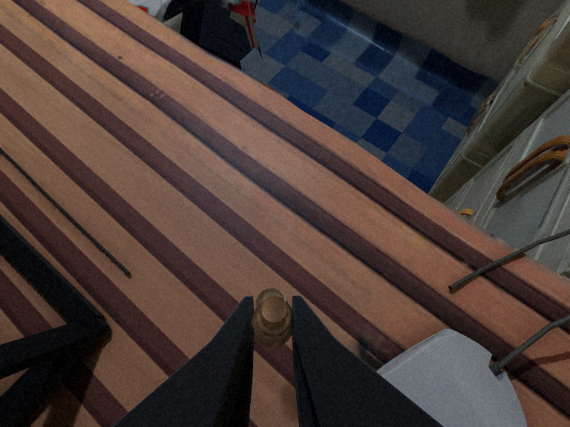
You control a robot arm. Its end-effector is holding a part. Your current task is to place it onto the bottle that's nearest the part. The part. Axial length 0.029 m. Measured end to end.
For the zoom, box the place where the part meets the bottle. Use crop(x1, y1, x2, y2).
crop(210, 250, 360, 400)
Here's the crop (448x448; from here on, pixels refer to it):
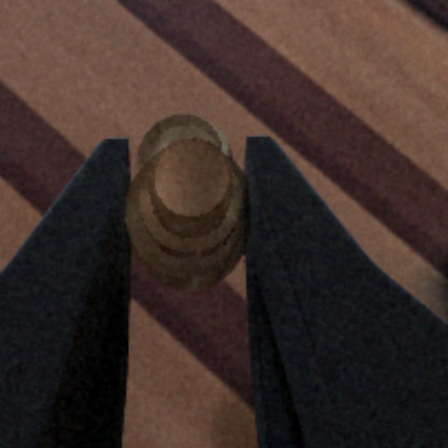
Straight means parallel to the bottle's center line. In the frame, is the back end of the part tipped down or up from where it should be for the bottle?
up
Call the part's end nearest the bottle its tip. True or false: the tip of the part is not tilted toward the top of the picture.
True
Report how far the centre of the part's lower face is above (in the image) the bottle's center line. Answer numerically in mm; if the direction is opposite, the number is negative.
-9.8
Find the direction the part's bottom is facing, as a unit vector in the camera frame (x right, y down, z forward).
[-0.03, 0.47, 0.88]
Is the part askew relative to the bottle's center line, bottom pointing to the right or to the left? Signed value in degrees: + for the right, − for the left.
-1
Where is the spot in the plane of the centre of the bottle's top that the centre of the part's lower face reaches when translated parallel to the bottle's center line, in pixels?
(191, 231)
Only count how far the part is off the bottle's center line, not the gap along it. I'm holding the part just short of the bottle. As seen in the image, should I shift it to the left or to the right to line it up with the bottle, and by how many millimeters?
To the left, 1.3 mm
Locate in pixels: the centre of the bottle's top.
(182, 153)
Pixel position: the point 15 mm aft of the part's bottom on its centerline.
(190, 205)
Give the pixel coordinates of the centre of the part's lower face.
(189, 228)
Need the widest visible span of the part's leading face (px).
122
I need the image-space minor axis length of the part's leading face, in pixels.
116
